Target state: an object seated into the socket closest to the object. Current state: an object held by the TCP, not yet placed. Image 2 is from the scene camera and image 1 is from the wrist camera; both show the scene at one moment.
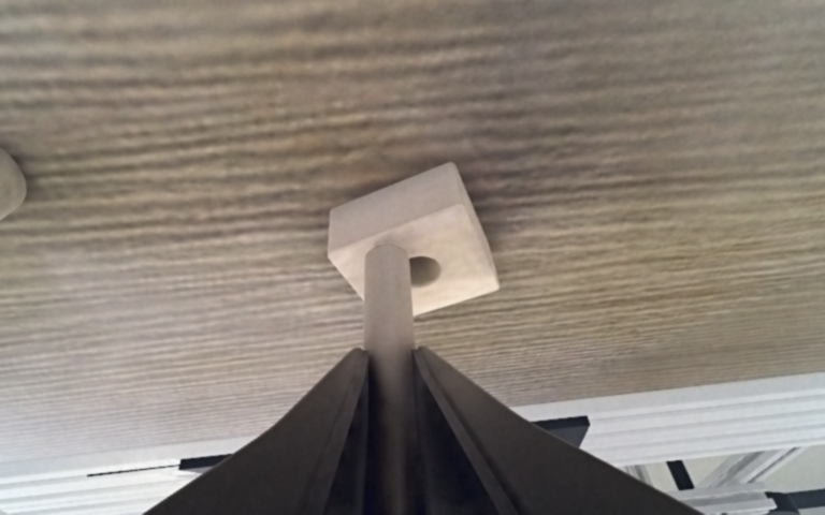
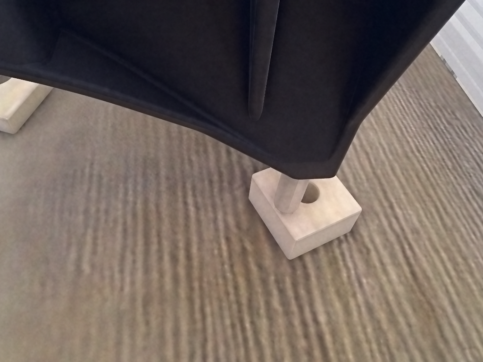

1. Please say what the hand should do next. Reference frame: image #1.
Move the object 6.3 mm right and 9.1 mm away from the camera. Then guide it straight in.
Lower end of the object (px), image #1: (387, 258)
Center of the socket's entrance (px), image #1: (418, 273)
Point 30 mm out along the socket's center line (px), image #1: (434, 401)
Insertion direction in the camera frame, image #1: [-0.08, -0.72, 0.69]
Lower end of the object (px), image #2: (286, 202)
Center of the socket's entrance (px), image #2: (306, 191)
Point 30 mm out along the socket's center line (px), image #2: (326, 132)
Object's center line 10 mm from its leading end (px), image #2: (291, 186)
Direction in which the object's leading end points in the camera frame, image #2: [-0.09, 0.57, 0.82]
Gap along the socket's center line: 3.2 mm
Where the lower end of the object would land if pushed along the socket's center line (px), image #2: (284, 208)
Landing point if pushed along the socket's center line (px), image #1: (386, 246)
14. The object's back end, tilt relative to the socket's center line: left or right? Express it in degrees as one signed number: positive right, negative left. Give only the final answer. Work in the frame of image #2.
1
